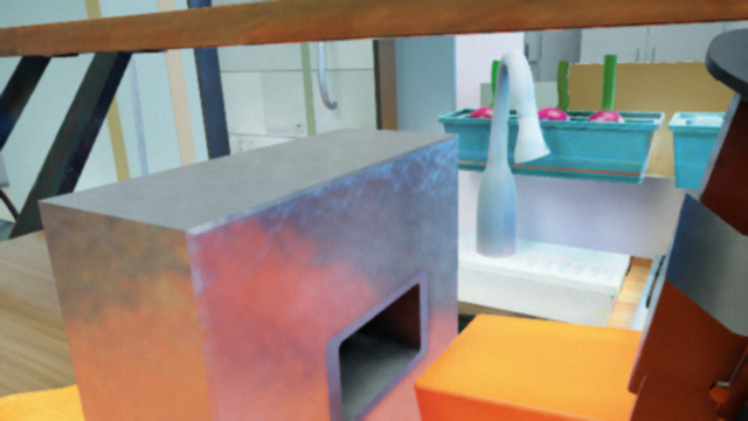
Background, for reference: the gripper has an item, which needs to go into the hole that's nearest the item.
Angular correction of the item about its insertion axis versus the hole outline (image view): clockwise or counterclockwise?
clockwise
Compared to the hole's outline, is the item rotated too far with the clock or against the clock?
against
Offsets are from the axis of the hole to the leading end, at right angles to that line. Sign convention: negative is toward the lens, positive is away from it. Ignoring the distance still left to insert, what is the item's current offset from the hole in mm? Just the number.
2.1
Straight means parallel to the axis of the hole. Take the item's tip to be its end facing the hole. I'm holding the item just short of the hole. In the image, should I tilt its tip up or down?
Up
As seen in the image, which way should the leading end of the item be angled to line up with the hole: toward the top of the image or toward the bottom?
top
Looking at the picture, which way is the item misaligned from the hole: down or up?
Down
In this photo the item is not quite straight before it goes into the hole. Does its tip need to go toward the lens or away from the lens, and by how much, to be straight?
Toward the lens, 8°
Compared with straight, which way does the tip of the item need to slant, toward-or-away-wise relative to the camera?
Toward the camera
